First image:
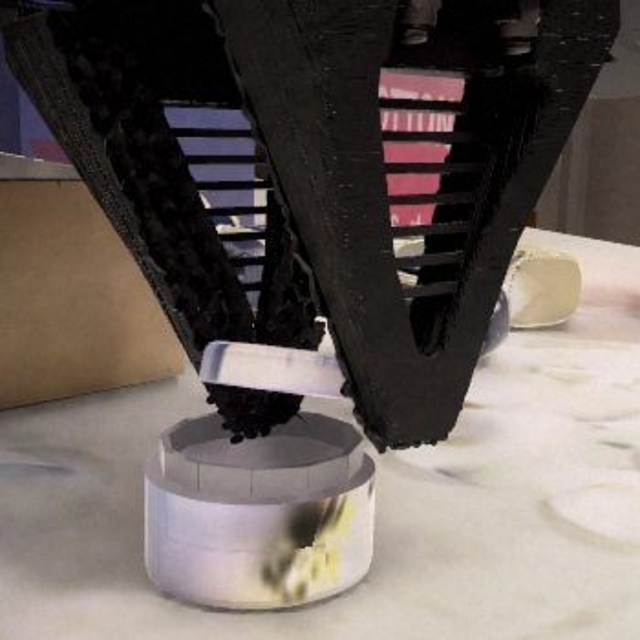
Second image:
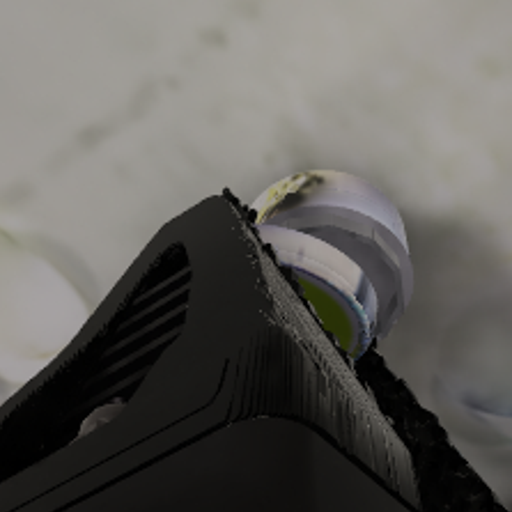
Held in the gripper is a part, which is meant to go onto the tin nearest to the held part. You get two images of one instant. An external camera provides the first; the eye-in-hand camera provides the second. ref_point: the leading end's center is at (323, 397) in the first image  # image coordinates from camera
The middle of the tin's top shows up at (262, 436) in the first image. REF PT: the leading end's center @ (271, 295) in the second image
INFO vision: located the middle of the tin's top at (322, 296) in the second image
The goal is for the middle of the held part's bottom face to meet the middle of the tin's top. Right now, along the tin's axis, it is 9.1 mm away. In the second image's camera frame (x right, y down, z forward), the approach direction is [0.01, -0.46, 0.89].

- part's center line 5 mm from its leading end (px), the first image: (327, 368)
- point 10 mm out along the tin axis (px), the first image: (263, 382)
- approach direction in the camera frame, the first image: [-0.06, 0.98, 0.21]
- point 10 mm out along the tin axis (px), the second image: (322, 325)
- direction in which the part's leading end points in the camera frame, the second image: [0.15, -0.67, 0.72]
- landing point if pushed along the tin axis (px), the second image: (274, 270)
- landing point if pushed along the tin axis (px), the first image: (322, 447)

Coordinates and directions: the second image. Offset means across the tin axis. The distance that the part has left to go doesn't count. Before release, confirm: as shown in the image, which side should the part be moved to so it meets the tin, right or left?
Right

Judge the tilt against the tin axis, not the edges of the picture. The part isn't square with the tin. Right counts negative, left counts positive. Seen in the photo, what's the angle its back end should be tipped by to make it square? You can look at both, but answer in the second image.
-6°

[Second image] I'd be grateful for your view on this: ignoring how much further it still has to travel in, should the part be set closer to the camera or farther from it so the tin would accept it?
farther

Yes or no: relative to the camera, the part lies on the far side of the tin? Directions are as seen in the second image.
No

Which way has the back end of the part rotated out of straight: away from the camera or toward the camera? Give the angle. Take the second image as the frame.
Away from the camera, 16°

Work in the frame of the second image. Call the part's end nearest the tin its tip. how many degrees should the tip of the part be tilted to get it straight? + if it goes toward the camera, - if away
-16°

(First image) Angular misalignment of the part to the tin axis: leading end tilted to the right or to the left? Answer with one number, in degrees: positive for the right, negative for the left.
-7

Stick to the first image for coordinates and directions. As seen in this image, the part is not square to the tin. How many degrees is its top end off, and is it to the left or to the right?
7 degrees, to the right
